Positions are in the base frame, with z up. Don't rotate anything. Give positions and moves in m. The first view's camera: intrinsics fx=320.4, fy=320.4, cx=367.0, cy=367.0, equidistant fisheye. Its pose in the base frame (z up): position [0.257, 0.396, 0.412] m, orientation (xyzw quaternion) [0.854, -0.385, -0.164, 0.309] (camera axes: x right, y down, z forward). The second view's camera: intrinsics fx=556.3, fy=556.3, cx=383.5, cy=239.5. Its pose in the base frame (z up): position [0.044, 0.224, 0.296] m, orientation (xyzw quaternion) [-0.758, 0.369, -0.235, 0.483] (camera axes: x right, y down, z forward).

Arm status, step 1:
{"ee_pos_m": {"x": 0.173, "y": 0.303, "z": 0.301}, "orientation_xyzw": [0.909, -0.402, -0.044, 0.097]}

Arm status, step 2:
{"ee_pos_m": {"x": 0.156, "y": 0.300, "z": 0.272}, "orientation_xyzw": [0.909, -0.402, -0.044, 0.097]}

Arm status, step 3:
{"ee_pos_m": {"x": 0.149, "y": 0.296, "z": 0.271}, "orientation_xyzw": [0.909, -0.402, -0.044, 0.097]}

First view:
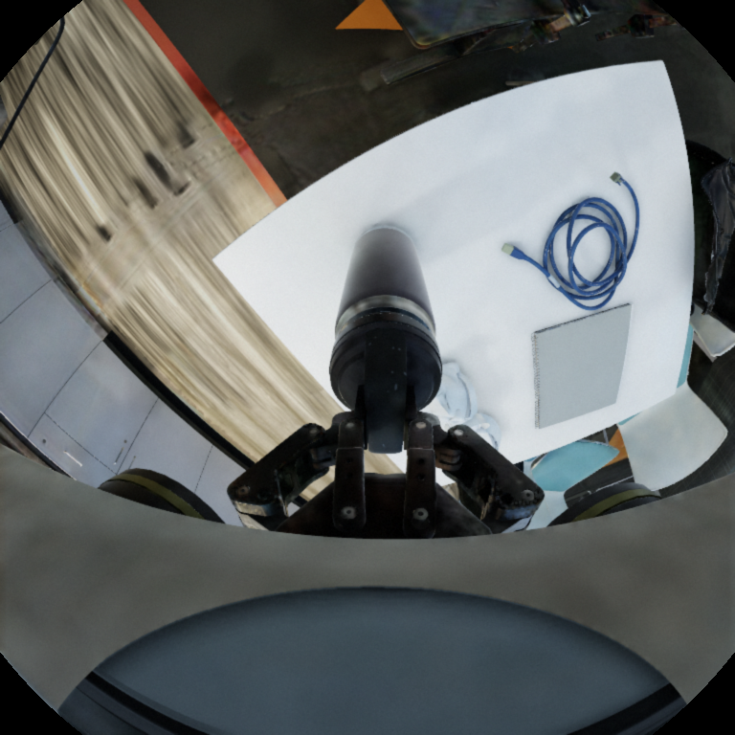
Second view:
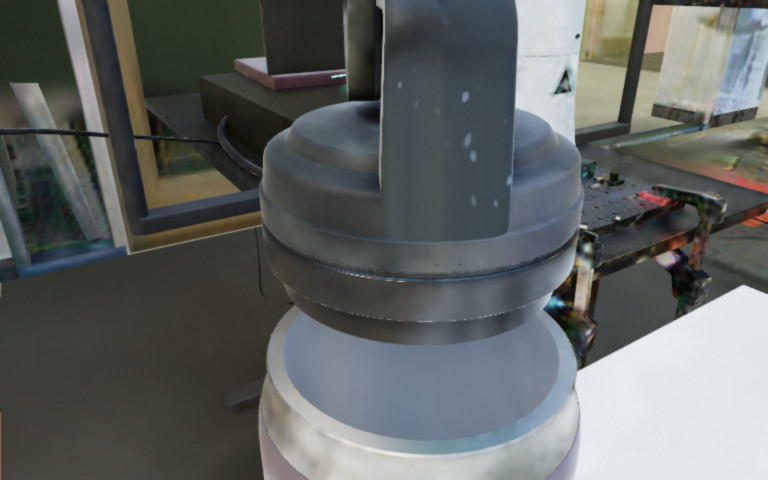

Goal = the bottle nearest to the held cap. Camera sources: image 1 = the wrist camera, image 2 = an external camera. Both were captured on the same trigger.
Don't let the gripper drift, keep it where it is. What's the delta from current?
{"x": 0.000, "y": 0.000, "z": 0.000}
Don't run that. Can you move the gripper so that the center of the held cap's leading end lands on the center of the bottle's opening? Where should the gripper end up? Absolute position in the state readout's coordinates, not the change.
{"x": 0.142, "y": 0.290, "z": 0.255}
